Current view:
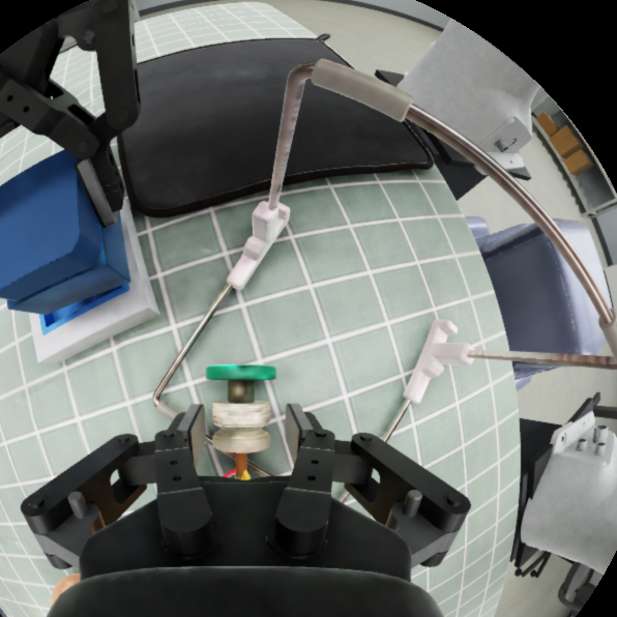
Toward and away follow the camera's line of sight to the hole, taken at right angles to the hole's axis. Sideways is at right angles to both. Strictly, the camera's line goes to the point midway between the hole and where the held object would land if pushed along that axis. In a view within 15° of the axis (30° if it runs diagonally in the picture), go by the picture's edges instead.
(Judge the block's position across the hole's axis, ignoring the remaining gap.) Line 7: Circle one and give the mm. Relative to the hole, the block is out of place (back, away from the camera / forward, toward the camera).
Forward, toward the camera, 9.5 mm

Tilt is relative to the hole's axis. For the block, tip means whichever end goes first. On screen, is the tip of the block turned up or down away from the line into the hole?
up

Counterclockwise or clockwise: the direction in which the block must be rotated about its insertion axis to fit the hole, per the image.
counterclockwise

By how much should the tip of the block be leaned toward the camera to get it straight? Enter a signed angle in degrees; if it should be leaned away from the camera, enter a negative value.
7°

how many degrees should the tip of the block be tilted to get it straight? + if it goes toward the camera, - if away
+7°

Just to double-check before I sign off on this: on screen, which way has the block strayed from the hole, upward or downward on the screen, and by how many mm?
Upward, 9.4 mm

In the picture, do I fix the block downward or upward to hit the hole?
Fix it downward in the picture.

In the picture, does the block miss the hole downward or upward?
It misses upward in the picture.
